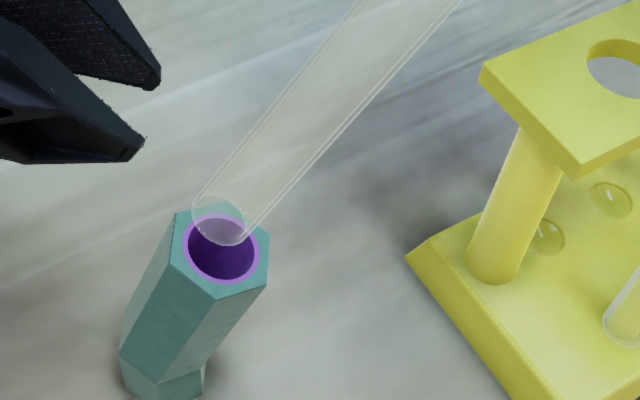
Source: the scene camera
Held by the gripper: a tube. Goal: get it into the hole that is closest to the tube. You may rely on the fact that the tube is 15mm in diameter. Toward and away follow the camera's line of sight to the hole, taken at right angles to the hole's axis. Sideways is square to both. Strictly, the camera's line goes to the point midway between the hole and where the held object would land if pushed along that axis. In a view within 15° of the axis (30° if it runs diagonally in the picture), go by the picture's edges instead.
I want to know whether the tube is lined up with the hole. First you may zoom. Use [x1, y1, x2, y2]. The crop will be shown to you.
[150, 120, 410, 380]
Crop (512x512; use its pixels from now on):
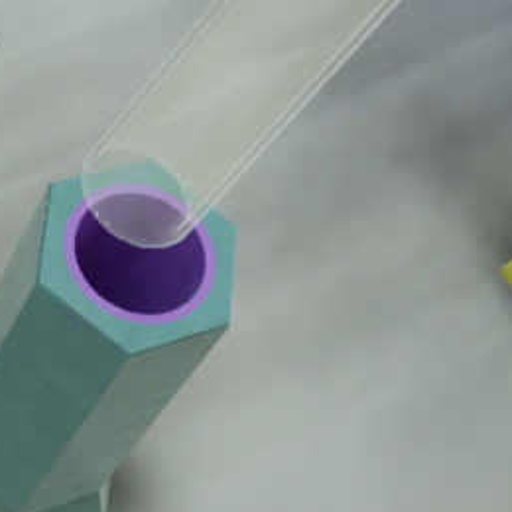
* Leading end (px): x=137, y=195
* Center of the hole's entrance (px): x=140, y=252
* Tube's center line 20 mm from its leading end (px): x=218, y=101
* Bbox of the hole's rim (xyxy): [74, 193, 205, 314]
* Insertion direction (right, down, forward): [-0.39, 0.51, 0.77]
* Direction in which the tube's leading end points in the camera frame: [-0.53, 0.54, 0.66]
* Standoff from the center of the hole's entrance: 3 mm
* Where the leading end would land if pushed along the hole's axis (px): x=131, y=205
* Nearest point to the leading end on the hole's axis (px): x=147, y=242
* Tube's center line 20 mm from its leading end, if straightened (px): x=191, y=106
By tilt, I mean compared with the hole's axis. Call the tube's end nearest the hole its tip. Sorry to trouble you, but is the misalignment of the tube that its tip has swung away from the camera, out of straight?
No
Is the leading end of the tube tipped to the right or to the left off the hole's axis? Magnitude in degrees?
6° left
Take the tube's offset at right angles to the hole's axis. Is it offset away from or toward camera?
Away
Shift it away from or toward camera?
Toward
